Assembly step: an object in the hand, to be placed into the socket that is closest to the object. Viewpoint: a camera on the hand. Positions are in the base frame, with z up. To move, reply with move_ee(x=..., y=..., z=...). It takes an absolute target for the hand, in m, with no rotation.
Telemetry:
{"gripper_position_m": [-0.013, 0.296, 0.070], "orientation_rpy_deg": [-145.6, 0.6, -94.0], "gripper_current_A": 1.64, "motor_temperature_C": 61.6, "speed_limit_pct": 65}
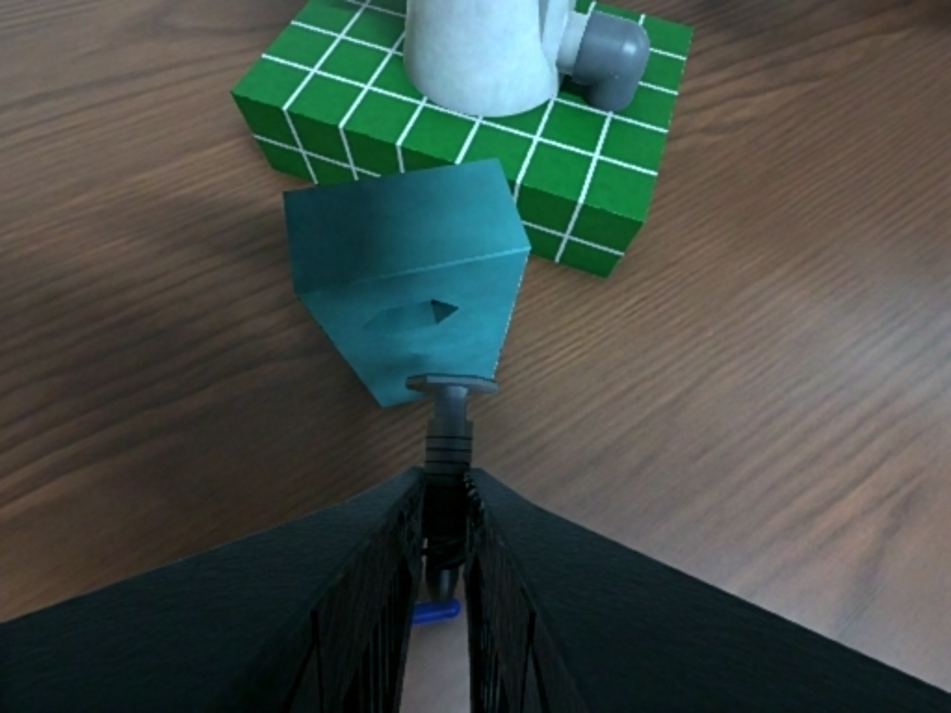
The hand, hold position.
move_ee(x=-0.013, y=0.296, z=0.070)
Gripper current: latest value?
1.64 A
